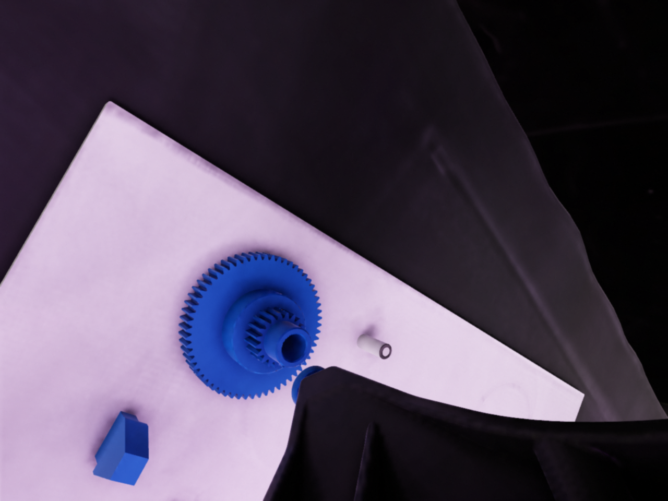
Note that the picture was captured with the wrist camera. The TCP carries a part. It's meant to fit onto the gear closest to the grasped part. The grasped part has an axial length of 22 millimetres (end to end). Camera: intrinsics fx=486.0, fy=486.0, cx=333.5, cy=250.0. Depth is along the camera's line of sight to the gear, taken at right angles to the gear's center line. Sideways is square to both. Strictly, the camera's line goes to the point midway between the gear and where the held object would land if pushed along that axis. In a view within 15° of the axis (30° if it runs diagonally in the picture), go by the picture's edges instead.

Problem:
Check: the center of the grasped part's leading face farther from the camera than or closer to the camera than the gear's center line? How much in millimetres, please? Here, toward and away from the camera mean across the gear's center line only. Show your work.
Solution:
Leading end at (310, 387), gear at (294, 347)
Gap along the axis ≈ 23.4 mm
Pushed straight on, it lands at (277, 364)
Its miss has a component of 5.8 px closer to the camera
Scale that way ≈ 2.28 px/mm
Offset = 5.8 / 2.28 = 2.5 mm
Answer: closer, 2.5 mm
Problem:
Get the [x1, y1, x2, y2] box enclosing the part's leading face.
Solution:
[290, 365, 329, 408]
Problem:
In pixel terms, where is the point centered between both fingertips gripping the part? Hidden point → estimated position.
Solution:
(331, 386)
